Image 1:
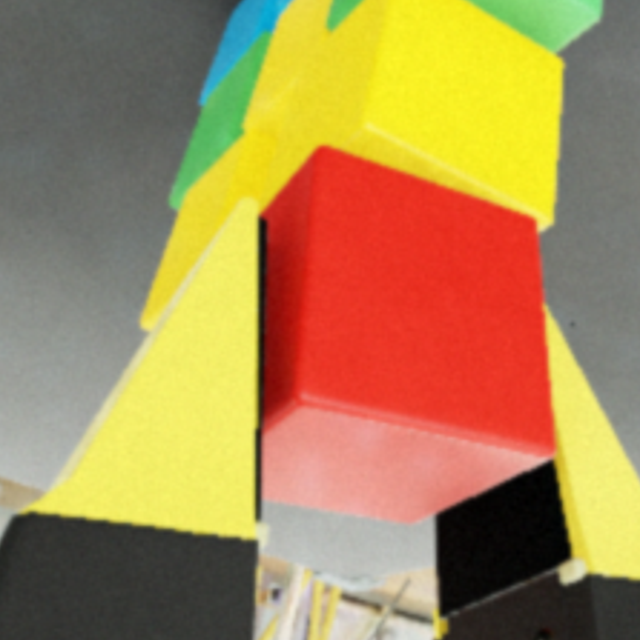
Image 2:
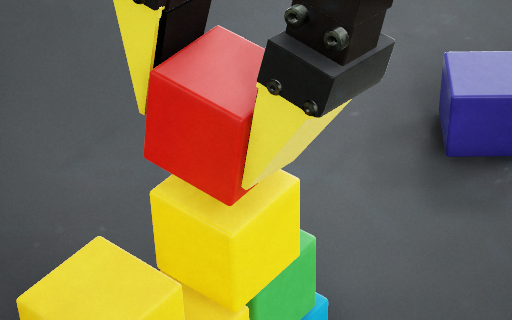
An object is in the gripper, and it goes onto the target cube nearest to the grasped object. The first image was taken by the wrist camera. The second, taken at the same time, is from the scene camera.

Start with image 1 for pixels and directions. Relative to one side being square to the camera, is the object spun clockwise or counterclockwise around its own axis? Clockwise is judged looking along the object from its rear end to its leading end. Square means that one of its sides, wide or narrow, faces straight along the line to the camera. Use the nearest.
clockwise

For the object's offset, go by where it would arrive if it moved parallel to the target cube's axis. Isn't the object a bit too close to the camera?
Yes

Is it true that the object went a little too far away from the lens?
No

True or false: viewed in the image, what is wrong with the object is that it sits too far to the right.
False

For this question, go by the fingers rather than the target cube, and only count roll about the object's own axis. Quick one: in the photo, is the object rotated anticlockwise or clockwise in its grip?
It's rotated anticlockwise in its grip.

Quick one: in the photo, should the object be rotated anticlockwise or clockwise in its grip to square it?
It should be rotated clockwise in its grip.

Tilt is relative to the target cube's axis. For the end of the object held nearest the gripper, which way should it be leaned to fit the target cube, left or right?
left

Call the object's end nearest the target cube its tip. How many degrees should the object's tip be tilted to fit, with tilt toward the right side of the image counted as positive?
8°

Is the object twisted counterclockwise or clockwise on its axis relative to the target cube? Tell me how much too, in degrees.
4° counterclockwise

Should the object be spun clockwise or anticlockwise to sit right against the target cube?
clockwise
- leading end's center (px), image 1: [374, 236]
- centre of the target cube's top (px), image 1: [398, 223]
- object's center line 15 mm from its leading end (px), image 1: [369, 346]
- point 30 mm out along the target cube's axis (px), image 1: [357, 442]
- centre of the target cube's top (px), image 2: [224, 184]
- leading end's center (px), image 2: [218, 156]
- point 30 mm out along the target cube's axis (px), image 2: [220, 97]
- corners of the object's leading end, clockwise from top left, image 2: [141, 158], [208, 108], [293, 155], [230, 209]
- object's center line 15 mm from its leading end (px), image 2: [223, 114]
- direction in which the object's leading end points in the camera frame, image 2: [-0.11, 0.76, 0.64]
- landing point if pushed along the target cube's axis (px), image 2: [219, 171]
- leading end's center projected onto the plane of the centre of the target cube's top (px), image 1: [381, 200]

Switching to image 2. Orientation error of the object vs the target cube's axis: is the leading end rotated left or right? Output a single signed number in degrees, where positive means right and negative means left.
-8
